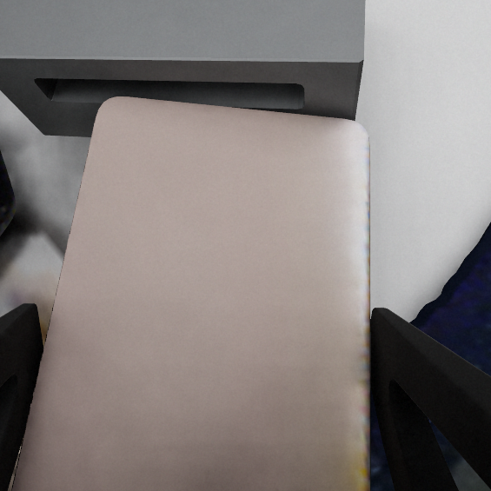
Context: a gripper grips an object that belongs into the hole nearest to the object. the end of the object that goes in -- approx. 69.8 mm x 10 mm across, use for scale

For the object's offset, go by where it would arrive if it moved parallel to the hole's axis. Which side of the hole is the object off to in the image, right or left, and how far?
Right, 18.6 mm

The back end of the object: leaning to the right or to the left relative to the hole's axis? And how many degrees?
right, 1°

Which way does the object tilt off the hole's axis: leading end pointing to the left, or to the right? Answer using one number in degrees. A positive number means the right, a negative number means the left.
-1

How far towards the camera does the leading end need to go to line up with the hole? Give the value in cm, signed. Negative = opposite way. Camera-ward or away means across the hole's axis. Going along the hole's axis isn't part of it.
0.16

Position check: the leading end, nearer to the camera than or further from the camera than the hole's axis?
further

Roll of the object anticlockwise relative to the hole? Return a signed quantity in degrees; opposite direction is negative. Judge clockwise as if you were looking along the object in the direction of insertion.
-10

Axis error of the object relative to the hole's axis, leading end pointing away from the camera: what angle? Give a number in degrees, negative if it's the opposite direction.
-1
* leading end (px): (233, 113)
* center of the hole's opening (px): (165, 93)
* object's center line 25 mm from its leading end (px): (223, 203)
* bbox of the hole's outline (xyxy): [30, 78, 304, 109]
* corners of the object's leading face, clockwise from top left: (108, 91), (363, 118), (353, 134), (114, 109)
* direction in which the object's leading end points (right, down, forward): [0.12, -0.92, 0.38]
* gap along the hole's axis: 0.15 cm
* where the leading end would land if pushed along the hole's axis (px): (234, 108)
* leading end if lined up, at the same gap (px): (164, 98)
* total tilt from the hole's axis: 2°
